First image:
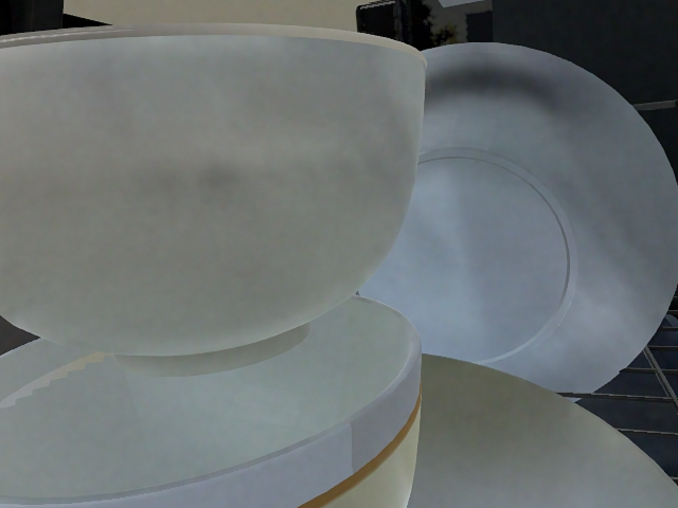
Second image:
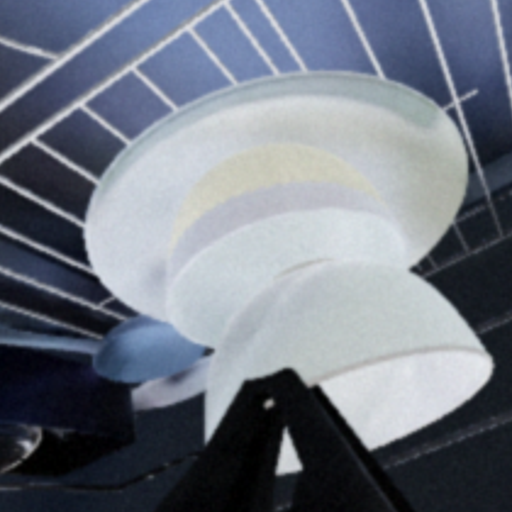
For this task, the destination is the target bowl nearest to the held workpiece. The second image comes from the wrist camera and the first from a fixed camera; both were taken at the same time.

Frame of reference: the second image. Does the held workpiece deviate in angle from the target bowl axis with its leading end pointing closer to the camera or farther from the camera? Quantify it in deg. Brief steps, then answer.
If it were straight, the held workpiece would be seen about 61° from end-on
It's seen about 60° from end-on
Its rear end leans 61 - 60 = 1° closer to the camera, so its leading end points farther from the camera
=> 1 degree farther
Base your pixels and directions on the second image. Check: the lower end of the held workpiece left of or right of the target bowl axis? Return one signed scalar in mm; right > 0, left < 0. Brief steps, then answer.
Leading end at (310, 290), target bowl at (294, 289)
Gap along the axis ≈ 2.2 mm
Pushed straight in, it lands at (309, 286)
Its miss has a component of 15.7 px right
Scale that way ≈ 2.16 px/mm
Offset = 15.7 / 2.16 = 7.3 mm
=> 7.3
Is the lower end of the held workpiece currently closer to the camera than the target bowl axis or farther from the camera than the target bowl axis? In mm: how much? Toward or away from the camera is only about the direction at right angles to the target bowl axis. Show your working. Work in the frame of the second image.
The second image: leading end at (310, 290), target bowl at (294, 289)
The first image: leading end at (216, 337), target bowl at (191, 354)
Let g be the gap along the axis, d the offset away from the second image's camera, and s the offset to the right in the second image
s ≈ 7.3 mm
In the second image it looks 2.3 mm out along the axis: 0.87 g + 0.5 d - 0.01 s = 2.3
In the first image it looks 3.1 mm out along the axis: 0.94 g - 0.3 d + 0.18 s = 3.1
Solving: g = 2.2 mm, d = 0.9 mm
=> 0.9 mm farther
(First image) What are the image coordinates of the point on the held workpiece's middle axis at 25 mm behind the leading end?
(203, 242)
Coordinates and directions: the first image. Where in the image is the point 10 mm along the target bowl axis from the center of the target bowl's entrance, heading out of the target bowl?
(185, 317)
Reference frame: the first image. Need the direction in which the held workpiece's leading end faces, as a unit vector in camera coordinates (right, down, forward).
[0.09, 0.98, 0.18]
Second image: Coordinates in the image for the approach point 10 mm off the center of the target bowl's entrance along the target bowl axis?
(299, 308)
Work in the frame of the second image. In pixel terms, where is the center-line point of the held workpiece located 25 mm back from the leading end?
(326, 338)
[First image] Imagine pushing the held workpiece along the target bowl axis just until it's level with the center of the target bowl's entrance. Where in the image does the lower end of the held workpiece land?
(217, 345)
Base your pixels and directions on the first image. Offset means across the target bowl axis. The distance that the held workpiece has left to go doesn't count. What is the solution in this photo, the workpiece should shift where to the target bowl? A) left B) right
A
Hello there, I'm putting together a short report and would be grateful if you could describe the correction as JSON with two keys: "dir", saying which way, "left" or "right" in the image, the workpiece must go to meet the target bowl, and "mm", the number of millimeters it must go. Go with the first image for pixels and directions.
{"dir": "left", "mm": 6.6}
